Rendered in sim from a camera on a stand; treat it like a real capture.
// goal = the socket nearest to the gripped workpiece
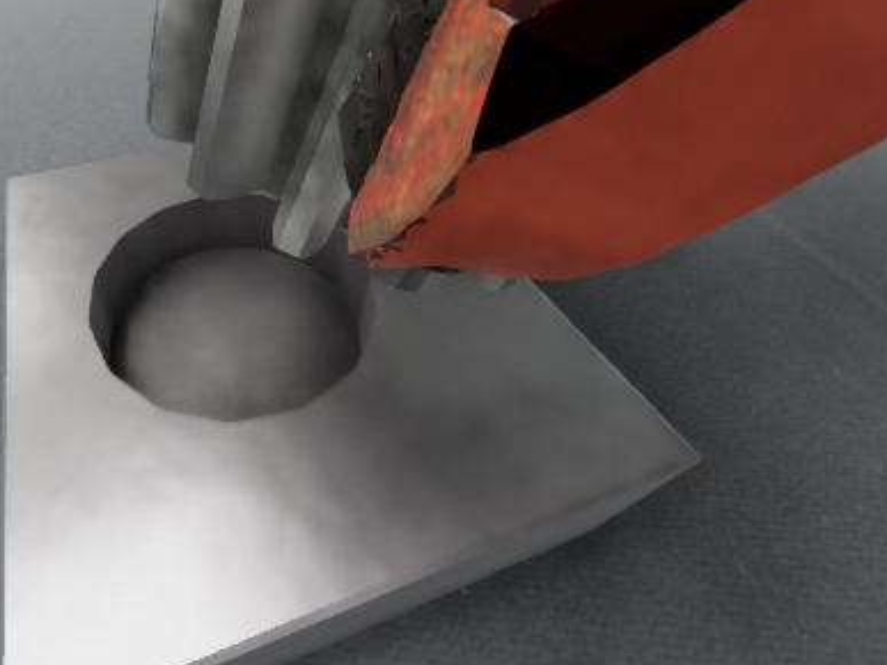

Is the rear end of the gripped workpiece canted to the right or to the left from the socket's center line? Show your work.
Bottom at [353, 132]
10 mm back along its center line: [396, 37]
If it were straight, that would be at [369, 35]
The difference has a component of 28.0 px to the right
At about 11.52 px/mm, that's 28.0 / 11.52 = 2.4 mm
Its rear end leans asin(2.4 / 10) = 14° that way, so its bottom points to the left
Final answer: Right

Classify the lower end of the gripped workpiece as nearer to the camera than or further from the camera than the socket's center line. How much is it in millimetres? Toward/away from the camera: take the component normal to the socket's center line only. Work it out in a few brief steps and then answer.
Bottom at [353, 132], socket at [232, 284]
Gap along the axis ≈ 34.7 mm
Pushed straight in, it lands at [321, 329]
Its miss has a component of 39.5 px nearer to the camera
Scale that way ≈ 5.11 px/mm
Offset = 39.5 / 5.11 = 7.7 mm
Final answer: 7.7 mm nearer

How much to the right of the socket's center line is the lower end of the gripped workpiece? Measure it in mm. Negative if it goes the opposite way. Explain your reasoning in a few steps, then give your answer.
Bottom at [353, 132], socket at [232, 284]
Gap along the axis ≈ 34.7 mm
Pushed straight in, it lands at [321, 329]
Its miss has a component of 90.8 px to the right
Scale that way ≈ 6.39 px/mm
Offset = 90.8 / 6.39 = 14.2 mm
Final answer: 14.2

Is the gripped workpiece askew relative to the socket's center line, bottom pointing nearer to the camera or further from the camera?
Nearer

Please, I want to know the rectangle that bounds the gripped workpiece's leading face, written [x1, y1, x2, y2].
[146, 36, 556, 295]

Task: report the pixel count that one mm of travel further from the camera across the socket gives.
4.8

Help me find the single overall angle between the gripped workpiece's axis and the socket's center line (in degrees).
14
